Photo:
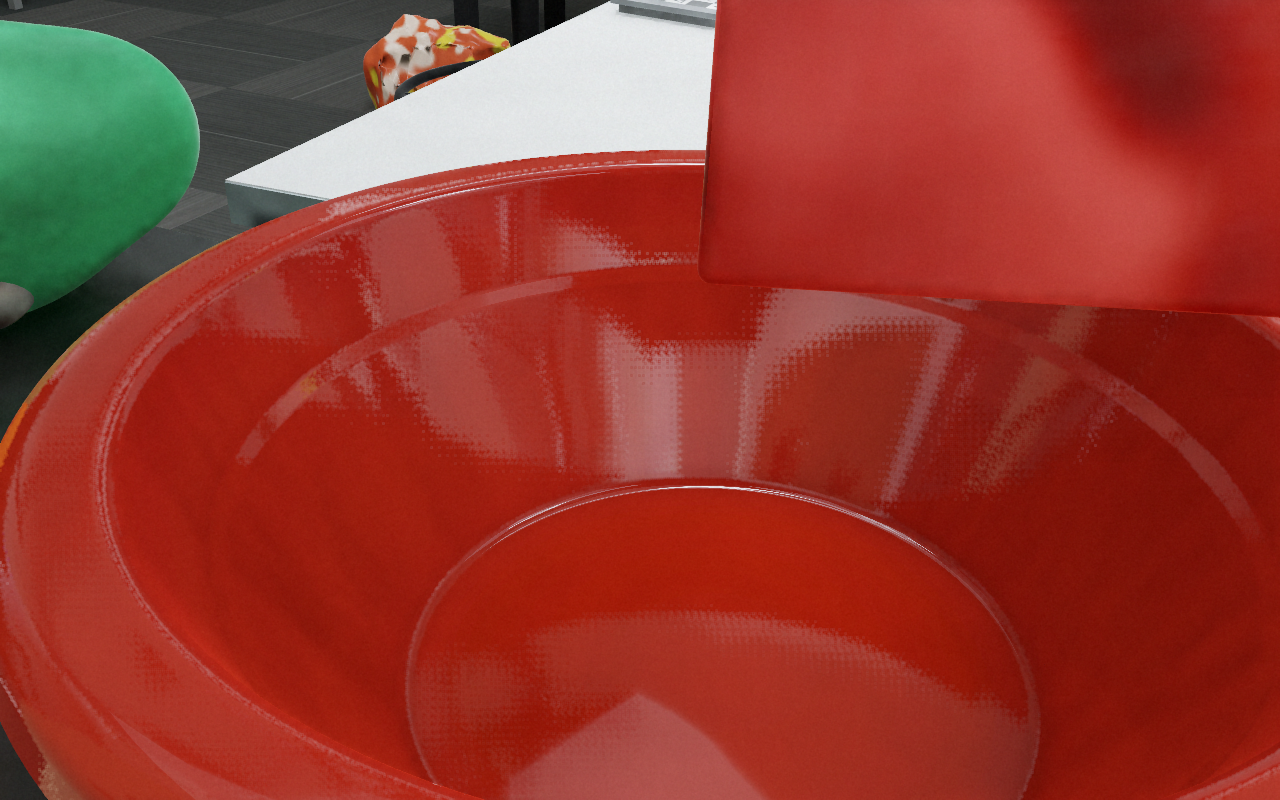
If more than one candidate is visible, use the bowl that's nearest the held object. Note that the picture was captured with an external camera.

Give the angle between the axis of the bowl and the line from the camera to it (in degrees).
61.6°
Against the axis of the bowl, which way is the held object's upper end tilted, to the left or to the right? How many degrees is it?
Left, 0.7°
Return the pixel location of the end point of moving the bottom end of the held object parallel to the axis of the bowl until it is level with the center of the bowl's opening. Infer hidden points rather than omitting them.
(910, 484)
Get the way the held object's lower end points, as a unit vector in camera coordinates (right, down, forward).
[0.00, 0.86, 0.51]
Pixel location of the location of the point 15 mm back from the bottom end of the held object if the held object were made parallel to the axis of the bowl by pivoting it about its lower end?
(987, 26)
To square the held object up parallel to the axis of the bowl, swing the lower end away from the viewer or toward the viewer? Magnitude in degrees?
Toward, 0.4°
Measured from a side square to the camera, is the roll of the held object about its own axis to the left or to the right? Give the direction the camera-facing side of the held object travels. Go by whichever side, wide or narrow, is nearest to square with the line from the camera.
Right
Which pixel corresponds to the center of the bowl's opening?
(739, 359)
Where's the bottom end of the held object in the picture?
(959, 193)
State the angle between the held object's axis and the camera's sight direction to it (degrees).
70.1°
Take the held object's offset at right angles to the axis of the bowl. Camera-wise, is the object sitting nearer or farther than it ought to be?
nearer
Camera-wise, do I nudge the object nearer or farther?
farther
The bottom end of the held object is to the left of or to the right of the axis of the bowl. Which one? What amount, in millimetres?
Right, 21 mm
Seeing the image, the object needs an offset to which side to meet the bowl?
The left
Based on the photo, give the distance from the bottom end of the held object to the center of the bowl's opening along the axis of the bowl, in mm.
33 mm
